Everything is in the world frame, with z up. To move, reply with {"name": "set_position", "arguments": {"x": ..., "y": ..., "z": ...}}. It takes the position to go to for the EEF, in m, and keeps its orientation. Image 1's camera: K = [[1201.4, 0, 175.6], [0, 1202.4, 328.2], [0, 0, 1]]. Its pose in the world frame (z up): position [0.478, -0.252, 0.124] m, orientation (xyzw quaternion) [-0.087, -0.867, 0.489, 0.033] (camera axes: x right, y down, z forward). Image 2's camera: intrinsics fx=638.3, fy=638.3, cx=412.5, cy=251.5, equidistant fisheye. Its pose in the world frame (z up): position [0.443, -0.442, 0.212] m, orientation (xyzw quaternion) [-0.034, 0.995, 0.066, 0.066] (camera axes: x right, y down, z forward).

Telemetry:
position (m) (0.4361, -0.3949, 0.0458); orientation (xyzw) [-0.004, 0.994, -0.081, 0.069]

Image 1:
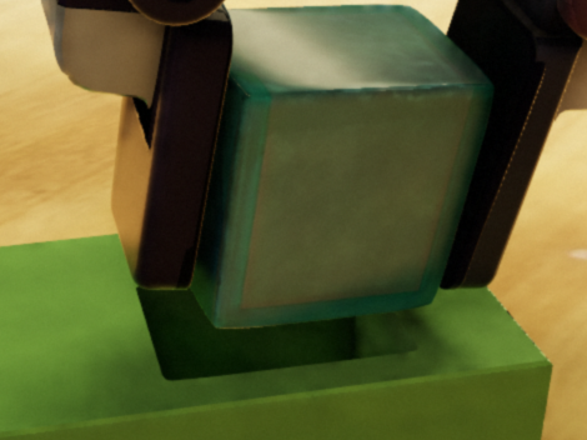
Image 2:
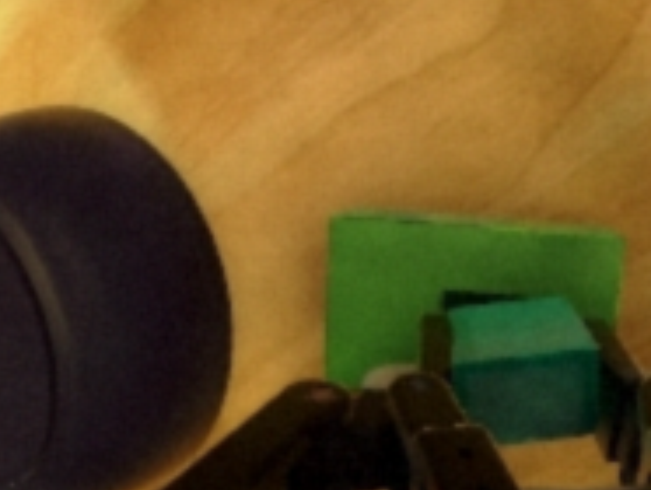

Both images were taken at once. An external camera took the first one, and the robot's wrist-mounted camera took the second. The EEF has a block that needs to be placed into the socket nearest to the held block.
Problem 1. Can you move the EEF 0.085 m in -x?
{"name": "set_position", "arguments": {"x": 0.3511, "y": -0.3949, "z": 0.0458}}
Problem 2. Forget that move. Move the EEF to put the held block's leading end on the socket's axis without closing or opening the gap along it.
{"name": "set_position", "arguments": {"x": 0.4393, "y": -0.3936, "z": 0.0458}}
